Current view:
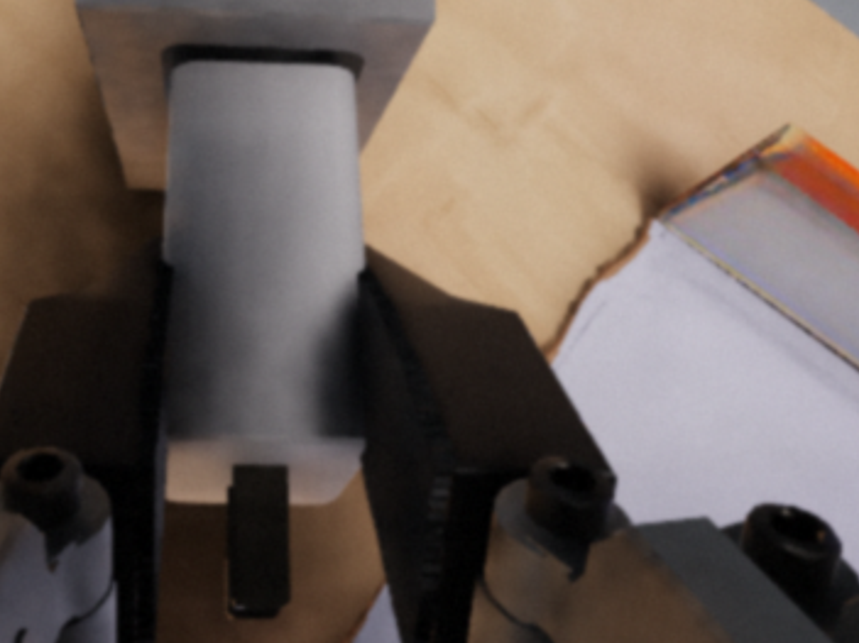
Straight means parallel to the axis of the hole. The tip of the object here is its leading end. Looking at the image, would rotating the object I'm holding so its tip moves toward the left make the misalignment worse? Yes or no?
Yes

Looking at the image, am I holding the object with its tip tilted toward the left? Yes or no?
Yes

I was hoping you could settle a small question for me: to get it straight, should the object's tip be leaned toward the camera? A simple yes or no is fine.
Yes

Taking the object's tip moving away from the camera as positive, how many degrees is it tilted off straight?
13°
